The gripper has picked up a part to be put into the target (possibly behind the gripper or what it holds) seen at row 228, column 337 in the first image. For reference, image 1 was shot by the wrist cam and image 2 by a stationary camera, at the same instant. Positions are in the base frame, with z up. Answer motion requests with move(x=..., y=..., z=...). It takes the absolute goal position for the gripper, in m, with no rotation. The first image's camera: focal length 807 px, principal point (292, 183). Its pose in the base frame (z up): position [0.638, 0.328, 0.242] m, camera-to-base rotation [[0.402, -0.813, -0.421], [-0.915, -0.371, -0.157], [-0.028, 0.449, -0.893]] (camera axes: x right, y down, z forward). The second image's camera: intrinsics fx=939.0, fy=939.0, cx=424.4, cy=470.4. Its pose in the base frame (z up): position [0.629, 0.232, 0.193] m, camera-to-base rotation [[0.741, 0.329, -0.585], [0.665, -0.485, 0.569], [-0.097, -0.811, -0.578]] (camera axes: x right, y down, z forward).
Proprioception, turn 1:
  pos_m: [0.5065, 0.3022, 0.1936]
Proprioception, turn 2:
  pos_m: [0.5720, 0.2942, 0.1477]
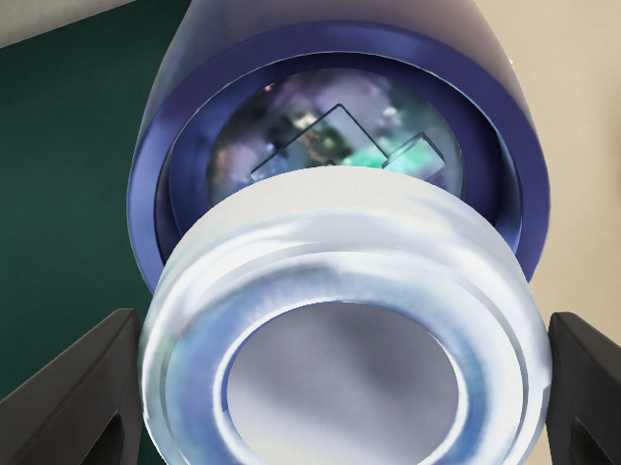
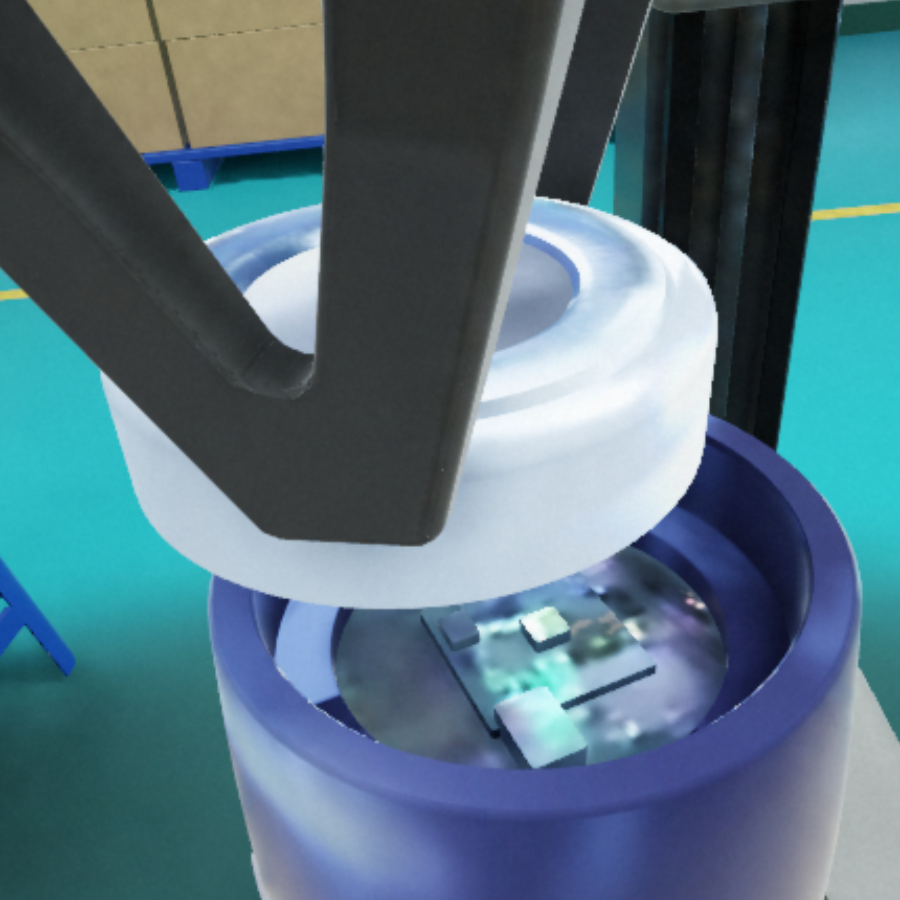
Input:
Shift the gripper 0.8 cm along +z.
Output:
move(x=0.5720, y=0.2942, z=0.1557)
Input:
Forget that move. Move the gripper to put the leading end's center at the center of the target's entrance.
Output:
move(x=0.5817, y=0.2990, z=0.1316)
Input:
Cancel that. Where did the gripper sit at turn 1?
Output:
[0.5065, 0.3022, 0.1936]
